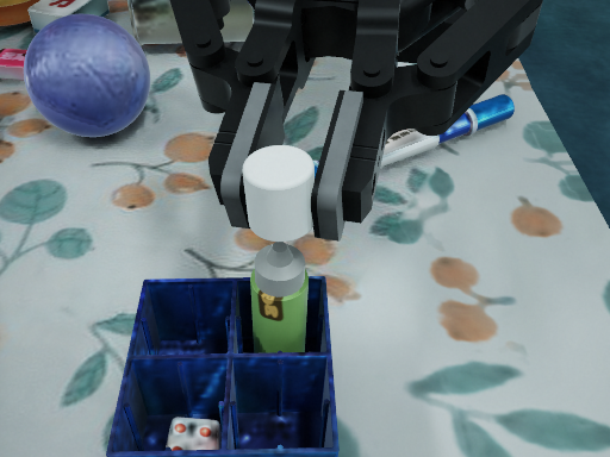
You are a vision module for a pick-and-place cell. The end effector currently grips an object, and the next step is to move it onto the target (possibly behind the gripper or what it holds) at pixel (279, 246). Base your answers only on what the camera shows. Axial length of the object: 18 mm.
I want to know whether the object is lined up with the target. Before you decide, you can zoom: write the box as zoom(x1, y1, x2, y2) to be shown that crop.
zoom(200, 120, 390, 310)
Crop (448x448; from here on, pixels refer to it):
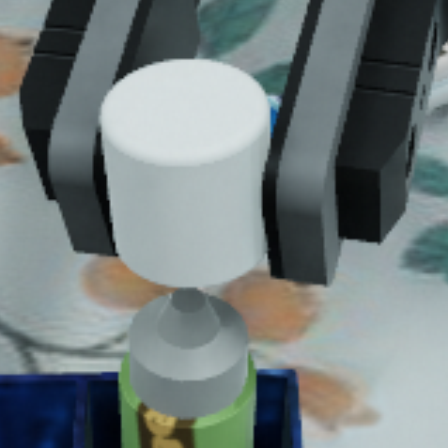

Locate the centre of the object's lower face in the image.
[194, 235]

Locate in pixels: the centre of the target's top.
[188, 299]

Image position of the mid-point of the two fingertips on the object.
[207, 176]

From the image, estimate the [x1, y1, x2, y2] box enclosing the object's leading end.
[115, 184, 272, 290]

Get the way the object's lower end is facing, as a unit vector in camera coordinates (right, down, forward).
[0.03, 0.74, 0.67]

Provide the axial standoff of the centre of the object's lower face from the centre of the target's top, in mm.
16.0

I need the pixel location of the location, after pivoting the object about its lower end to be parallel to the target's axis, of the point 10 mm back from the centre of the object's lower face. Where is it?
[194, 168]

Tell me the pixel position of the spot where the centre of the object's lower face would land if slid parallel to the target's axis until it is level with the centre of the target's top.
[193, 331]

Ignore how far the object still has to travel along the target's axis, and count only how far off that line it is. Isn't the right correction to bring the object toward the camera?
No

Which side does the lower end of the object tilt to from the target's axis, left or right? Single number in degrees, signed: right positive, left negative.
4

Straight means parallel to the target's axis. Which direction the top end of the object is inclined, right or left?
It is inclined to the left.

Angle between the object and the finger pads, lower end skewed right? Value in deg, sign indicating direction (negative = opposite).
0

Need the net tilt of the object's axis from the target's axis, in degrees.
4
